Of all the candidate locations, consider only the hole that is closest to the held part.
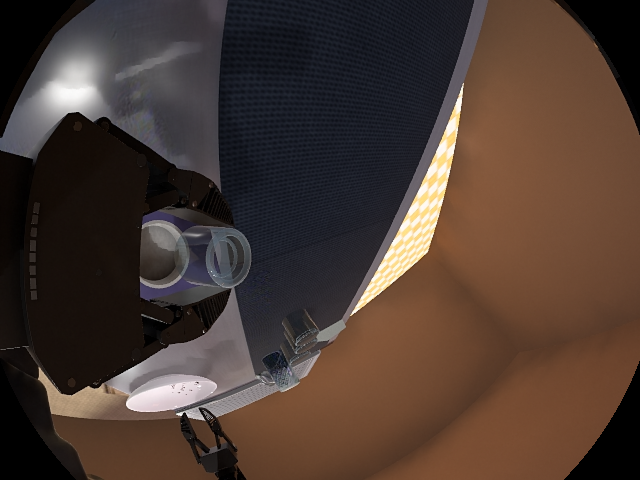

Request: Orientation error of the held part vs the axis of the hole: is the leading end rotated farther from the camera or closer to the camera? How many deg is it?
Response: 13° closer

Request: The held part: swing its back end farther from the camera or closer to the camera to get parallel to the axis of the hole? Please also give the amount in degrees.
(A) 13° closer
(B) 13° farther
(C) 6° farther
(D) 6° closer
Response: A

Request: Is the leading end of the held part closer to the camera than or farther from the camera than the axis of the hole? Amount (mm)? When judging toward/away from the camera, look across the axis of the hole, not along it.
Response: 33.4 mm farther

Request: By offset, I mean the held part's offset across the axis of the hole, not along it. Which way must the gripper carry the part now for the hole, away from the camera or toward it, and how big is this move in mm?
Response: Toward the camera, 33.4 mm.
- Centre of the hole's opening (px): (159, 254)
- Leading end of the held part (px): (199, 255)
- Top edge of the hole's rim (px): (164, 223)
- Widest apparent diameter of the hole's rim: 62 px
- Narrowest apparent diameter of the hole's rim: 56 px
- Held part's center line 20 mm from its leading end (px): (212, 256)
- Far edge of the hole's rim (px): (186, 258)

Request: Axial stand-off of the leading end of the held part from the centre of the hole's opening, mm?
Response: Unclear from nearly end-on: roughly 0 to 22 mm. A side view would settle it.
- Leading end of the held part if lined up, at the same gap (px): (161, 254)
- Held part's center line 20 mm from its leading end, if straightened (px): (208, 256)
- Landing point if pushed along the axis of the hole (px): (195, 254)
